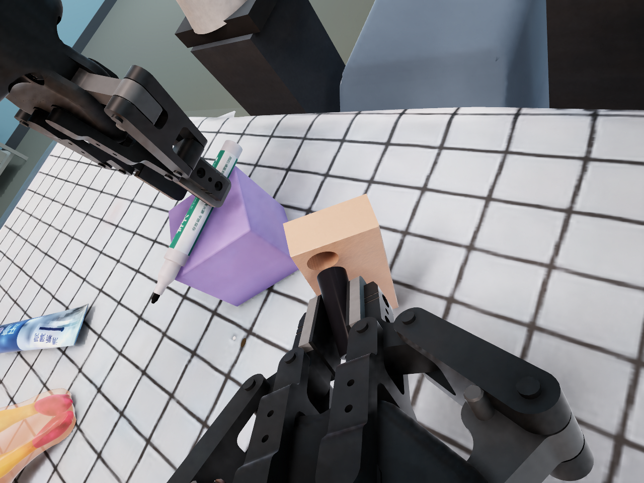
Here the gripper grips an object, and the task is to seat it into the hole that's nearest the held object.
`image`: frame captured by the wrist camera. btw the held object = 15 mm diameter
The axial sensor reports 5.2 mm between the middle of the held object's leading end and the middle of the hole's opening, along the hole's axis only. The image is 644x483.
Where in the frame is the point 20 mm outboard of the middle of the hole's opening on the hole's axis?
(332, 296)

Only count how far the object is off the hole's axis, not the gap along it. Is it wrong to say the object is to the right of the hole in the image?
No

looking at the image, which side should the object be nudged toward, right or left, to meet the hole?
left

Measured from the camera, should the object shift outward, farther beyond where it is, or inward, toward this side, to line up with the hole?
Inward

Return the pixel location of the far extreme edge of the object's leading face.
(333, 280)

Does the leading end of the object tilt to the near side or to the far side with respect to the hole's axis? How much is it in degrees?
2° to the near side

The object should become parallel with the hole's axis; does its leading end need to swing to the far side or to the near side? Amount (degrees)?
2° to the far side

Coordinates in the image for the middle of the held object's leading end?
(331, 274)

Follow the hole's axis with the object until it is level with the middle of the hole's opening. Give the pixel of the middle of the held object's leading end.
(328, 265)

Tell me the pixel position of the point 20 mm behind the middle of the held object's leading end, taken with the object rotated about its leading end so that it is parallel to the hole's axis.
(341, 310)

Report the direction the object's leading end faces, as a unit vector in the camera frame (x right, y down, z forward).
[-0.24, -0.81, 0.54]

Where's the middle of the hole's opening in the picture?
(323, 261)

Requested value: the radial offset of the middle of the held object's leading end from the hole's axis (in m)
0.006
